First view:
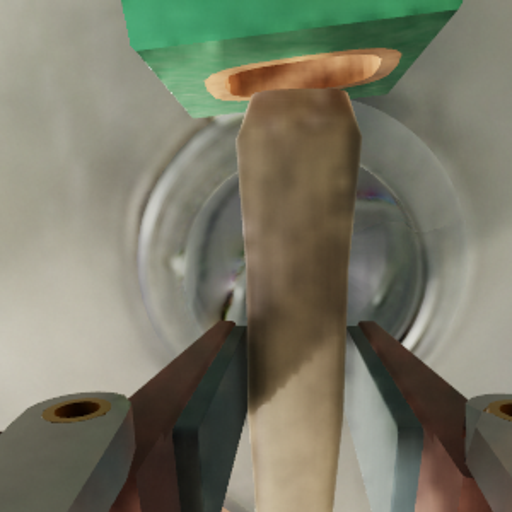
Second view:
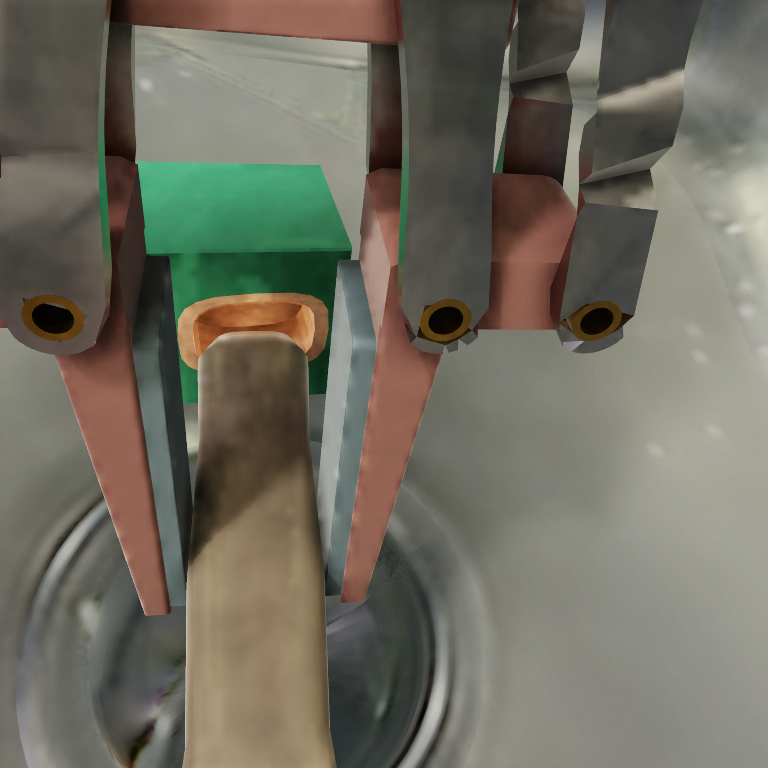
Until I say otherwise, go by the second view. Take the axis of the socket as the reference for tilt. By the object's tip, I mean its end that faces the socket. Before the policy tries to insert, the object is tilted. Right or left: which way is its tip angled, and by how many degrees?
Right, 5.9 degrees
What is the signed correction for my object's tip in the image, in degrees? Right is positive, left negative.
-5.9°
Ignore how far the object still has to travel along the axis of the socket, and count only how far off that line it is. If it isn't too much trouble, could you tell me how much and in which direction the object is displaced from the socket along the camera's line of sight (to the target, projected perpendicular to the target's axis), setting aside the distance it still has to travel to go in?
2.8 mm away from the camera
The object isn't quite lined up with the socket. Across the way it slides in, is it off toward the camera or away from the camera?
away
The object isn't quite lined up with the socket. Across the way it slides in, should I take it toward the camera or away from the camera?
toward
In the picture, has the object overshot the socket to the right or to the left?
It has overshot to the left.
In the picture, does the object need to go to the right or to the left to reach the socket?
It needs to go to the right.
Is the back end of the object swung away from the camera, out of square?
No
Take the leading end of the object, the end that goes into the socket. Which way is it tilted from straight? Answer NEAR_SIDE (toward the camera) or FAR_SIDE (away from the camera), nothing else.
FAR_SIDE
